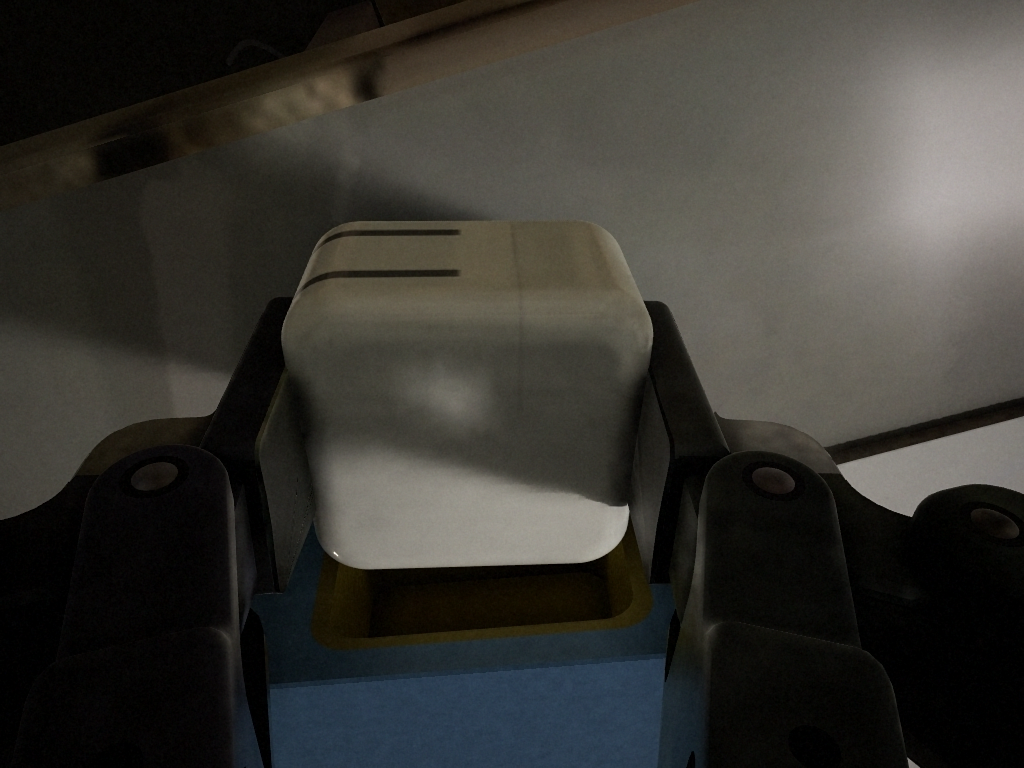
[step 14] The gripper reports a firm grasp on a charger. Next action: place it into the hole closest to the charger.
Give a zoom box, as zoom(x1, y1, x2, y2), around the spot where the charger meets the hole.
zoom(100, 138, 730, 768)
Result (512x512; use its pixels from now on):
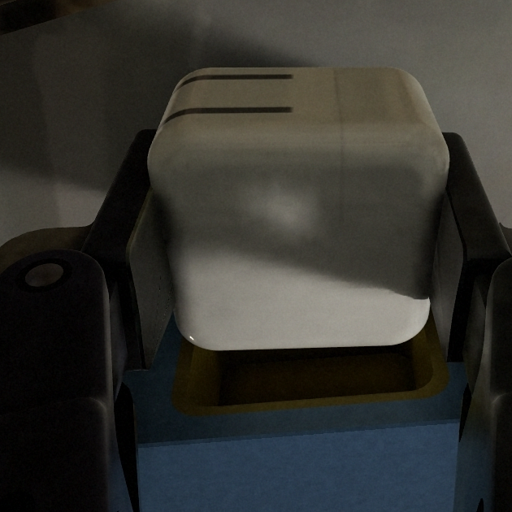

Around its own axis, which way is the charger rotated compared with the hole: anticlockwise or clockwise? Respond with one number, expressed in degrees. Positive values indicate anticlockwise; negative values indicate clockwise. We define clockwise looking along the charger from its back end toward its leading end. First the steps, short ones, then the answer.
Across its leading end, its midline runs from [203, 306] to [402, 301]
Matched to the hole, that would run from [203, 306] to [402, 301]
So it's rolled about 0°
So: 0

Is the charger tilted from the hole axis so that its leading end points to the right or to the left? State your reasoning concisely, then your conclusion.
Leading end at [303, 303]
30 mm back along its center line: [300, 173]
If it were straight, that would be at [288, 178]
The difference has a component of 12.9 px to the right
At about 5.95 px/mm, that's 12.9 / 5.95 = 2.2 mm
Its back end leans asin(2.2 / 30) = 4° that way, so its leading end points to the left
So: left

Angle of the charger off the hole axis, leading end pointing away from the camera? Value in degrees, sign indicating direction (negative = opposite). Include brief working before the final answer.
Leading end at [303, 303]
30 mm back along its center line: [300, 173]
If it were straight, that would be at [288, 178]
The difference has a component of 4.9 px further from the camera
At about 3.34 px/mm, that's 4.9 / 3.34 = 1.5 mm
Its back end leans asin(1.5 / 30) = 3° that way, so its leading end points nearer to the camera
So: -3

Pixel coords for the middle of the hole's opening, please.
[309, 334]

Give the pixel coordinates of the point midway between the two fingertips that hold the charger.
[302, 173]

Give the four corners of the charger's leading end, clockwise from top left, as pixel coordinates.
[210, 264], [393, 260], [412, 350], [193, 357]

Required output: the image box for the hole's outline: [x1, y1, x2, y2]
[183, 274, 437, 408]

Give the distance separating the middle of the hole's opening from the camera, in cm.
12.8 cm

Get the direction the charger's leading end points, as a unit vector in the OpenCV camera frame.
[-0.01, 0.83, 0.55]

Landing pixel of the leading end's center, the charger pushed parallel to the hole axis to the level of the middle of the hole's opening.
[307, 334]

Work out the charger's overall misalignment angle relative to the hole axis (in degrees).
5
